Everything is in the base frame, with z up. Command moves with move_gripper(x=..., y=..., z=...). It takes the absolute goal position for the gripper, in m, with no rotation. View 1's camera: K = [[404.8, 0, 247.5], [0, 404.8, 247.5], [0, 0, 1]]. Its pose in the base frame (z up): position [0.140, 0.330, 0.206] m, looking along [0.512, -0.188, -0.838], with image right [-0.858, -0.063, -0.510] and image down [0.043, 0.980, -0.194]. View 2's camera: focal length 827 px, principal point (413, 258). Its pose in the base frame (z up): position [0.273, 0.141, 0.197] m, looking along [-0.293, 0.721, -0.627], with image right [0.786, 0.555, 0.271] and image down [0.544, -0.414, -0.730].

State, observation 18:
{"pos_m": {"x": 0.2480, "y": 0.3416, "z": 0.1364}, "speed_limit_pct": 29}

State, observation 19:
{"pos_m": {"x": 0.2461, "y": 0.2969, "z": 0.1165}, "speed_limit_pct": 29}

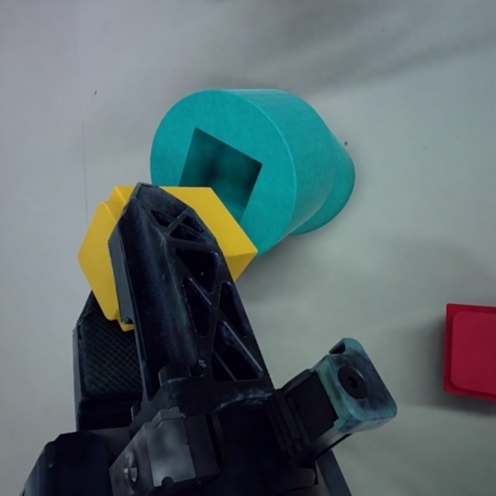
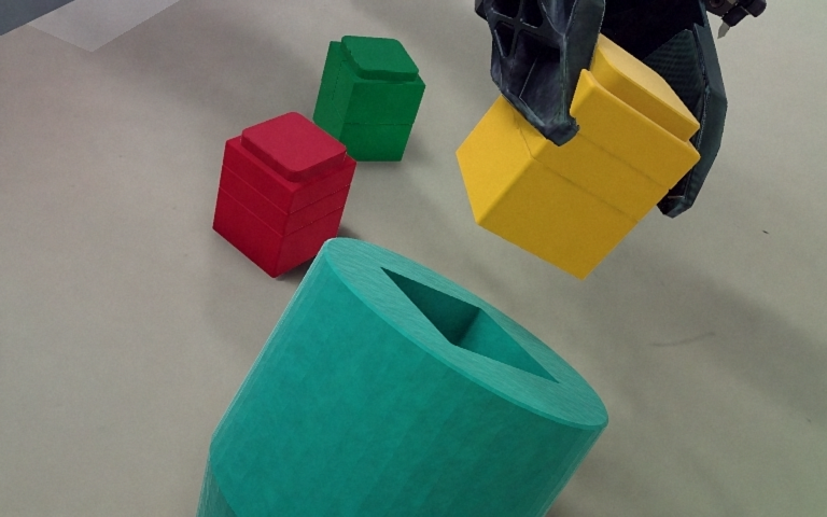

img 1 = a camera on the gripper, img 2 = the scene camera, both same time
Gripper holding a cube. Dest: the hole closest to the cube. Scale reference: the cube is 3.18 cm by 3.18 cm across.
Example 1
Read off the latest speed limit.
29%
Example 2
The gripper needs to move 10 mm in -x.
move_gripper(x=0.2361, y=0.2969, z=0.1165)
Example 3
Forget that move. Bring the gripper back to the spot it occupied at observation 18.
move_gripper(x=0.2480, y=0.3416, z=0.1364)
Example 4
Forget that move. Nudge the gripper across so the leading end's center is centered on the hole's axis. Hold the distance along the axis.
move_gripper(x=0.2547, y=0.2786, z=0.1272)
